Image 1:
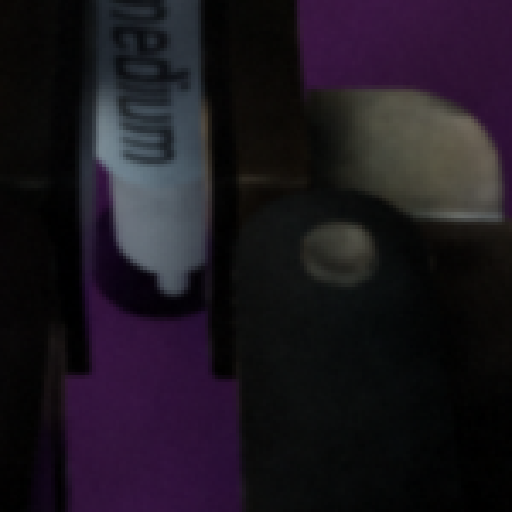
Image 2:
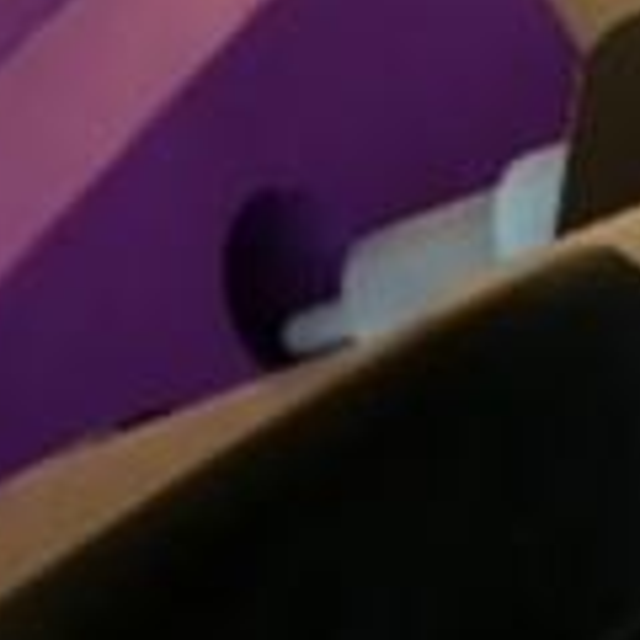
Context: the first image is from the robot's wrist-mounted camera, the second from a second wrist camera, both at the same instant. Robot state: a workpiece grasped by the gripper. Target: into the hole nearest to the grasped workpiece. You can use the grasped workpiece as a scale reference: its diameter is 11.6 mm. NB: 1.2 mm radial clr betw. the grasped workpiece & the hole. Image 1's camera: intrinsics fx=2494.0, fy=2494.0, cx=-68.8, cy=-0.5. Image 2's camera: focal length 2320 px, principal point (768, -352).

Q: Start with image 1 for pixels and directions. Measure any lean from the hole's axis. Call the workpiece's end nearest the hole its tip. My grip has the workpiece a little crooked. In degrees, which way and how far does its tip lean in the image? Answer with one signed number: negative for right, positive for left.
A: 2°

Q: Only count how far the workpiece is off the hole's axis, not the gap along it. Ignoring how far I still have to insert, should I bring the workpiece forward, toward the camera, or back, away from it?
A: I should bring it back.

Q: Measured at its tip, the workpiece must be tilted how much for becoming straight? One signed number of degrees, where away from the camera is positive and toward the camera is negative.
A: +3°

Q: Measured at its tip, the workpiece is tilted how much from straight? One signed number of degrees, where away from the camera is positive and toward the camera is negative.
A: -3°

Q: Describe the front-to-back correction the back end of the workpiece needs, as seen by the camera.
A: Leaning toward the camera
